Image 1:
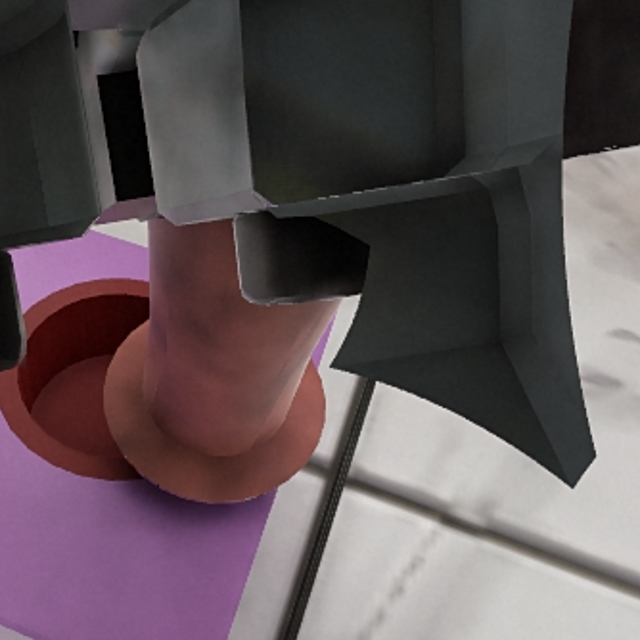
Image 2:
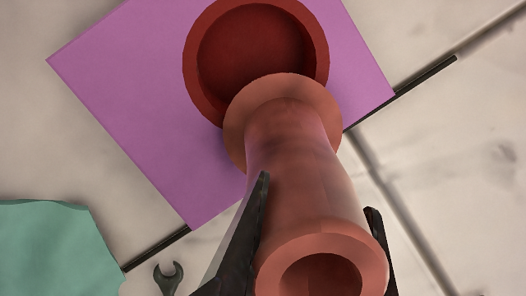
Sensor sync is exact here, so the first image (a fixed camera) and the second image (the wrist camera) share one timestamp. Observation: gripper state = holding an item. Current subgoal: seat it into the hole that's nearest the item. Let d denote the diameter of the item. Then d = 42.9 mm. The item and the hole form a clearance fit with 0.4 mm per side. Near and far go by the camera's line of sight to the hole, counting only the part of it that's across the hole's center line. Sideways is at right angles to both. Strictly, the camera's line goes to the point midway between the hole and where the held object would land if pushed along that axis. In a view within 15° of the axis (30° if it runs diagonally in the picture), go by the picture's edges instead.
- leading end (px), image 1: (212, 402)
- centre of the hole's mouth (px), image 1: (118, 369)
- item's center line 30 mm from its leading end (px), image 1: (234, 316)
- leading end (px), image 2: (282, 128)
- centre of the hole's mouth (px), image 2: (257, 66)
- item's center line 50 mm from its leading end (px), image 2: (298, 197)
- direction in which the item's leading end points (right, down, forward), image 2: [-0.05, -0.40, 0.91]
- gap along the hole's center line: 8 mm
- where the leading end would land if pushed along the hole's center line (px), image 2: (278, 122)
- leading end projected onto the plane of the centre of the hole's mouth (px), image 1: (207, 424)
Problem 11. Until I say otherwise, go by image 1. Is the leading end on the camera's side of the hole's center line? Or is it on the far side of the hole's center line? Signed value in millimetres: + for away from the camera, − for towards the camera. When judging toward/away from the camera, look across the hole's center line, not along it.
-11
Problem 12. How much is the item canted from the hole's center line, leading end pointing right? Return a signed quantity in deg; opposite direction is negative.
0
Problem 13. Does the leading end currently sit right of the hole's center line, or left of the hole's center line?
right
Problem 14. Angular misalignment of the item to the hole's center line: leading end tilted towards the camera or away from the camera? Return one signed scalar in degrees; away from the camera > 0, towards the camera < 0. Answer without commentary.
6
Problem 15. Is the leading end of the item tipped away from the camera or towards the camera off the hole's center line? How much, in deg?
away, 6 degrees
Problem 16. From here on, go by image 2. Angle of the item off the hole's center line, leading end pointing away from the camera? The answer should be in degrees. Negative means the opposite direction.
-2
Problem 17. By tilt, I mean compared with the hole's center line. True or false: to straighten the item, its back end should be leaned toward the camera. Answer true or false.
true
